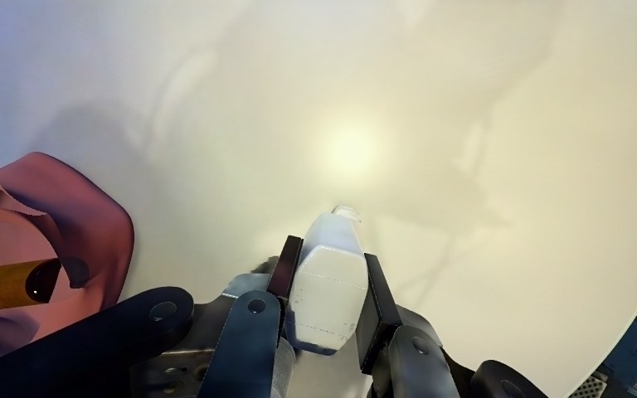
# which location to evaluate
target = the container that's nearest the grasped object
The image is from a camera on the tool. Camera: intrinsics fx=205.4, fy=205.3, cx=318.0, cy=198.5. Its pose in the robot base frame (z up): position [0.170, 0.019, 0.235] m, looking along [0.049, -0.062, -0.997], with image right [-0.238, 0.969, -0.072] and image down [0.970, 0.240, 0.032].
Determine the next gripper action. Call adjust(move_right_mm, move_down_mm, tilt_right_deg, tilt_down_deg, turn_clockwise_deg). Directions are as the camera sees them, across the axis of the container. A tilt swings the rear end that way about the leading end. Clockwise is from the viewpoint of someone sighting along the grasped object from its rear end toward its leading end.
adjust(11.3, 3.1, -1, -10, 0)
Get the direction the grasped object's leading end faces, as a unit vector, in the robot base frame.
[-0.17, -0.06, -0.98]
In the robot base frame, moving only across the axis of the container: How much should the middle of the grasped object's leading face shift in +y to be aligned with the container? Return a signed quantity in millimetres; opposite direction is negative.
12
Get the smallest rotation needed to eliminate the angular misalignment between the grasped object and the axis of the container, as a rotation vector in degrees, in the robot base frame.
[4, -10, 0]
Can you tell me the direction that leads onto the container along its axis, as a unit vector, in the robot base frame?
[0.00, 0.00, -1.00]
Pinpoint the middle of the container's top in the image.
(344, 248)
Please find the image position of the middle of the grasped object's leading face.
(326, 250)
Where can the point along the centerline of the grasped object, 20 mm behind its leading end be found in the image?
(325, 269)
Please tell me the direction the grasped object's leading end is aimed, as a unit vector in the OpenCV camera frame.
[0.05, -0.21, 0.98]
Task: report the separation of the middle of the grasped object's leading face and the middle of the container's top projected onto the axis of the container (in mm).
16
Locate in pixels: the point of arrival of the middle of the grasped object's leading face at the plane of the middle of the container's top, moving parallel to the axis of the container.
(327, 243)
